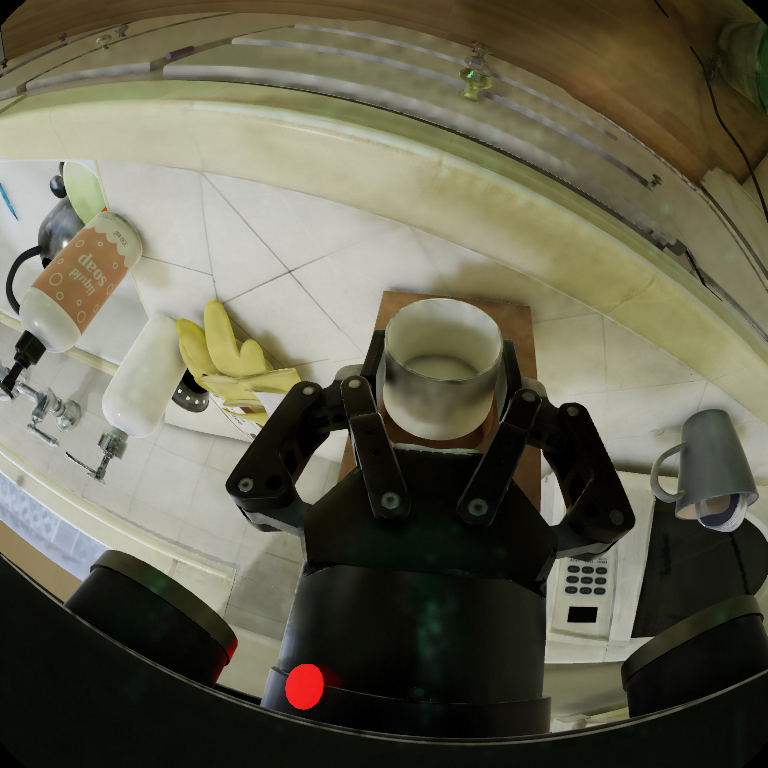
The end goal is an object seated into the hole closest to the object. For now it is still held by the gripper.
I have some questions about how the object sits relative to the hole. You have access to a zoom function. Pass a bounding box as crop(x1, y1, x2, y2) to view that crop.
crop(330, 280, 570, 520)
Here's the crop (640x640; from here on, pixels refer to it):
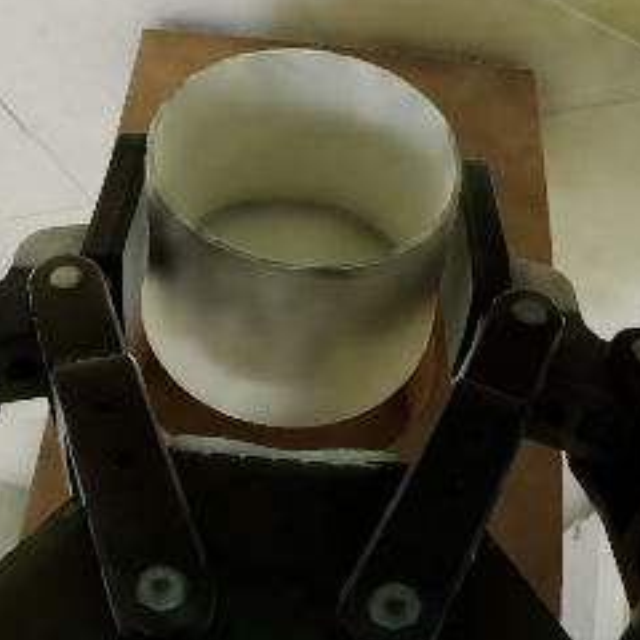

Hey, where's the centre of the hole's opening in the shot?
(281,342)

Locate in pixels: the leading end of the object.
(286,308)

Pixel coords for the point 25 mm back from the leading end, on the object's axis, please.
(292,244)

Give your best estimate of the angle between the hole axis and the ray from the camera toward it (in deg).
29

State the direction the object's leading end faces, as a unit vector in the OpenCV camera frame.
[0.07, 0.52, 0.85]

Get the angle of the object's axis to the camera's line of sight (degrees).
30

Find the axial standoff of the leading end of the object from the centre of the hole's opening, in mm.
5

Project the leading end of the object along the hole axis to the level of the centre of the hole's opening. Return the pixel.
(284,320)

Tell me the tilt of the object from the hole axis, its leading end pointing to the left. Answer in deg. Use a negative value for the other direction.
-1

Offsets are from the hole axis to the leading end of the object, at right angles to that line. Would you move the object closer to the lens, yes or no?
Yes

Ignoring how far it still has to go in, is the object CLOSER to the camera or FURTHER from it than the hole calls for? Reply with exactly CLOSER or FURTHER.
FURTHER
